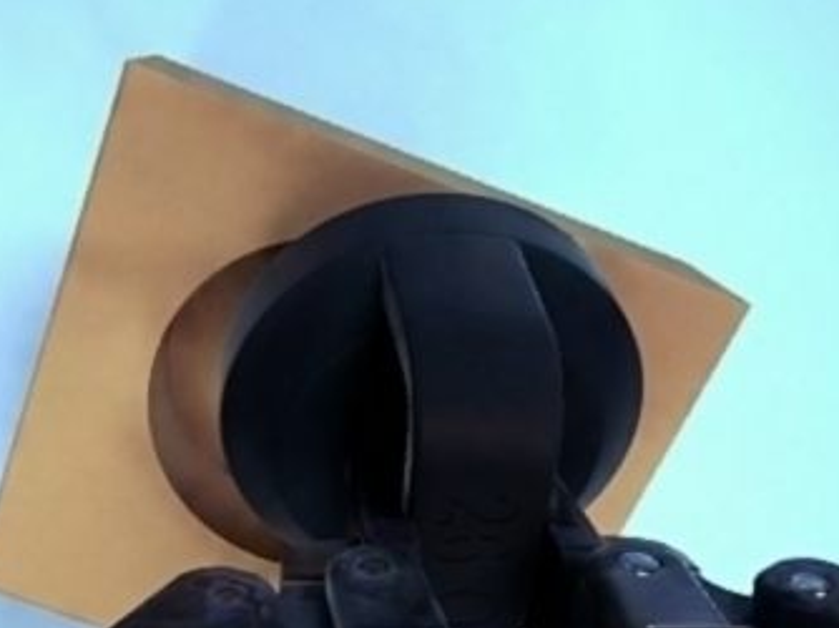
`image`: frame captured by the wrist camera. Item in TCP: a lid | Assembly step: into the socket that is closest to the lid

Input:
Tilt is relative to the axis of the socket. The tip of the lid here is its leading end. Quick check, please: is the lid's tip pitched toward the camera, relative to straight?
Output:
Yes

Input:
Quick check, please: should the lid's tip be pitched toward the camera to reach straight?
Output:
No

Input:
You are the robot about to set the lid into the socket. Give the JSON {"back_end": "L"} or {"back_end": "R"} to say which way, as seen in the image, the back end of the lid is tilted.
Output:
{"back_end": "R"}

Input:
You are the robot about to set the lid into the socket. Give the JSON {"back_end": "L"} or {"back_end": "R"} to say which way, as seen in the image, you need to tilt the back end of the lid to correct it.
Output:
{"back_end": "L"}

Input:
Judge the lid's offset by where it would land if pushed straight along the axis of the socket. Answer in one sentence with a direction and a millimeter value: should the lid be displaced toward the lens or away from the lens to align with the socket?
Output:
It should be displaced 12.9 mm away from the lens.

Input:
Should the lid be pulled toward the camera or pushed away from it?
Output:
pushed

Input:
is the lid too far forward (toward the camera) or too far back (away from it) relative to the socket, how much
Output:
too far forward, 12.9 mm

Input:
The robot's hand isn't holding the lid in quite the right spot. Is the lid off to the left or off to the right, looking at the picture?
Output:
It's off to the right.
